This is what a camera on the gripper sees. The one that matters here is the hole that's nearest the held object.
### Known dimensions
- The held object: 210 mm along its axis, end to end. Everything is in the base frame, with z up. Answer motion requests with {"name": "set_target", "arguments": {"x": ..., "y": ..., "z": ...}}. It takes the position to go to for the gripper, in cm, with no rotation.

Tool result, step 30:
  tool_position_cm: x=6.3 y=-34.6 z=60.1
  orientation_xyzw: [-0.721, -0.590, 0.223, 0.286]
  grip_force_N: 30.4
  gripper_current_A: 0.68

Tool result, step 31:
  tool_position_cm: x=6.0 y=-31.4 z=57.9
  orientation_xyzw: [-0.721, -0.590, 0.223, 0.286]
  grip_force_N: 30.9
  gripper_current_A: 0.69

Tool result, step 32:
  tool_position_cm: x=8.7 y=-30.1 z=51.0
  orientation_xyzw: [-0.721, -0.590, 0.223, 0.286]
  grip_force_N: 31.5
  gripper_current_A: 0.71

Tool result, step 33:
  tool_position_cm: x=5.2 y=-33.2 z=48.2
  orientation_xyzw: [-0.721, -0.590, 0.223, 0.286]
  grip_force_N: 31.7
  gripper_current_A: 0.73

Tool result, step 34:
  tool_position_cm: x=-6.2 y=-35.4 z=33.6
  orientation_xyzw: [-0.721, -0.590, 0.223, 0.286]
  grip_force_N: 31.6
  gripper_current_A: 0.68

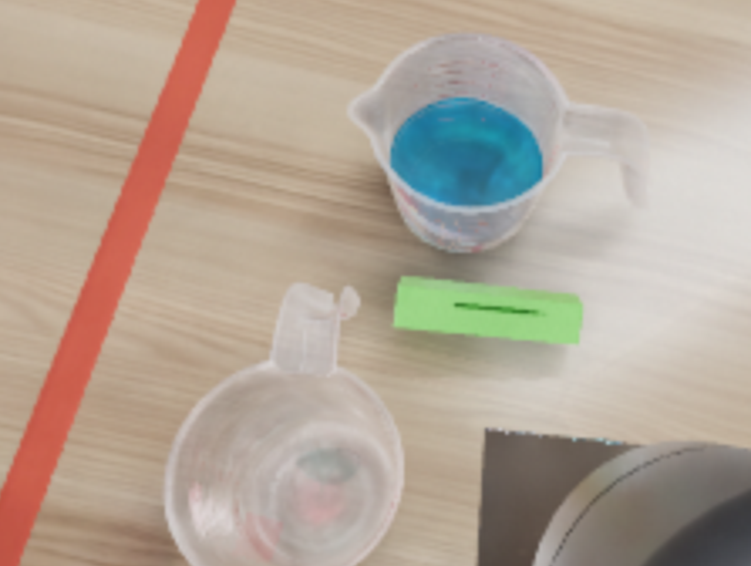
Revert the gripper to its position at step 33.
{"name": "set_target", "arguments": {"x": 5.2, "y": -33.2, "z": 48.2}}
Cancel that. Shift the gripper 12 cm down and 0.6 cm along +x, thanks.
{"name": "set_target", "arguments": {"x": -5.6, "y": -35.4, "z": 21.6}}
